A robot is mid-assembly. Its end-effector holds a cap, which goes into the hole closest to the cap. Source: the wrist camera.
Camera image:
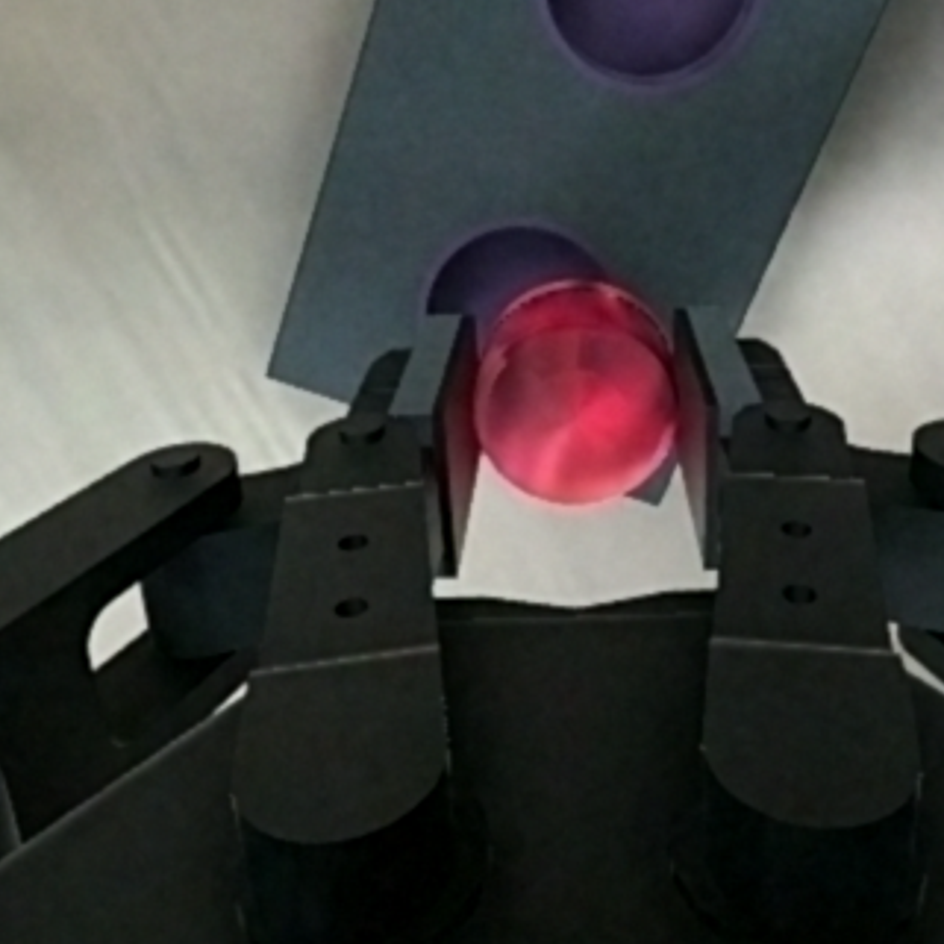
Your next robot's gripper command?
Shift the cap 9.6 mm left. Then guide it straight in.
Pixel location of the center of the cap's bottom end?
(576,372)
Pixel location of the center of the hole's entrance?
(521,320)
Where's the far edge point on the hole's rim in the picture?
(515,408)
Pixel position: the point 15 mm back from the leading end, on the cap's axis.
(576,414)
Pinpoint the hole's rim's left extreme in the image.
(424,312)
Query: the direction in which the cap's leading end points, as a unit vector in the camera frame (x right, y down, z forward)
[0.01, -0.35, 0.94]
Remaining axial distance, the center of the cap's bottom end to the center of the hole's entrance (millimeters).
18.1 mm
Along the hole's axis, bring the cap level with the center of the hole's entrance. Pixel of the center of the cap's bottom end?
(577,329)
